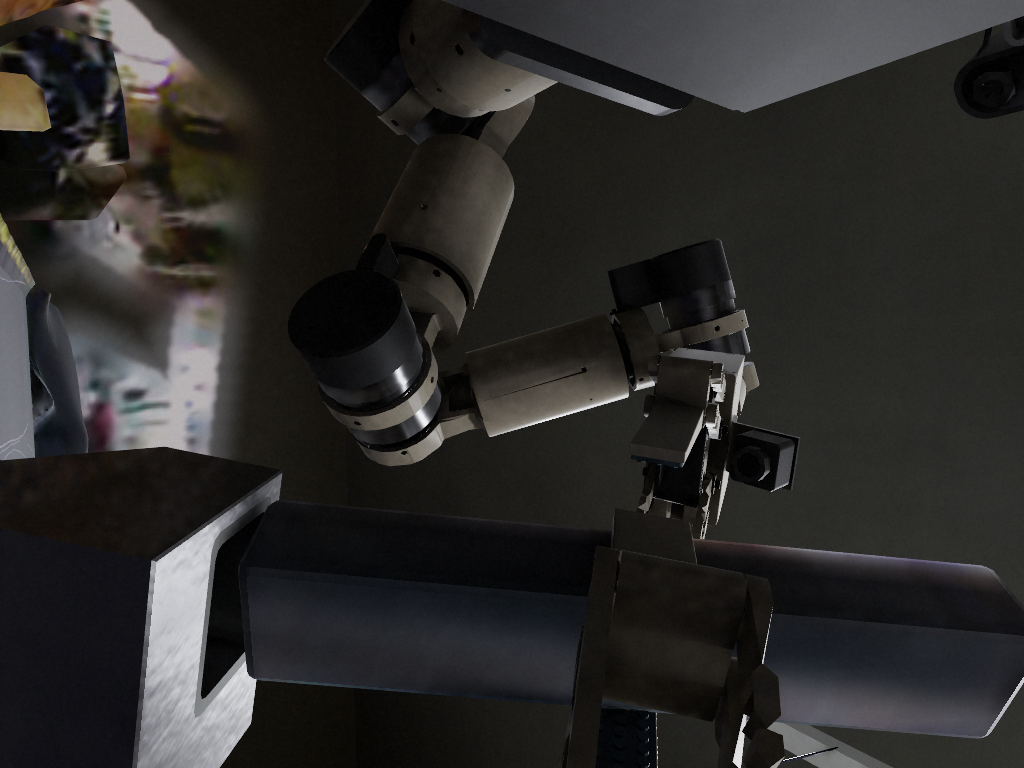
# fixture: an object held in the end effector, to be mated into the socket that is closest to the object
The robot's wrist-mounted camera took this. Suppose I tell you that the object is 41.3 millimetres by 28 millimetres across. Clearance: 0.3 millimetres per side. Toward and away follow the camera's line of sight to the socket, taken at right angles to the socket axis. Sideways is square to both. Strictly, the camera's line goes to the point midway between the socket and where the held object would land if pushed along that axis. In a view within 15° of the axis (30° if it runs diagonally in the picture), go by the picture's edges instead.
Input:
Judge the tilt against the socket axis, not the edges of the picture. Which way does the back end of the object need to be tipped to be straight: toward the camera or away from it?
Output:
The back end needs to be tipped toward the camera.
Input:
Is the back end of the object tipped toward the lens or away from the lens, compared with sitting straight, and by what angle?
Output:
Away from the lens, 4°
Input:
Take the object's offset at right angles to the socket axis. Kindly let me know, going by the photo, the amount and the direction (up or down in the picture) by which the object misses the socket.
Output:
Up, 4 mm
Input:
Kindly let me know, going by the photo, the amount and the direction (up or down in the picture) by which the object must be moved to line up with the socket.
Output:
Down, 4 mm
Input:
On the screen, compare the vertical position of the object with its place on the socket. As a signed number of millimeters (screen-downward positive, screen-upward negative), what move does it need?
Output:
+4 mm
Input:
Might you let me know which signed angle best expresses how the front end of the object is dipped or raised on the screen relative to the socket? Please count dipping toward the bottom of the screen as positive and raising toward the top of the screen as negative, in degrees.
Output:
+7°
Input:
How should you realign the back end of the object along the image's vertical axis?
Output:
Tilt it down
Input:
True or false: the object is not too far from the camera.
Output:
False
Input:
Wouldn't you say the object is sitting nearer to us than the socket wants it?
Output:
No
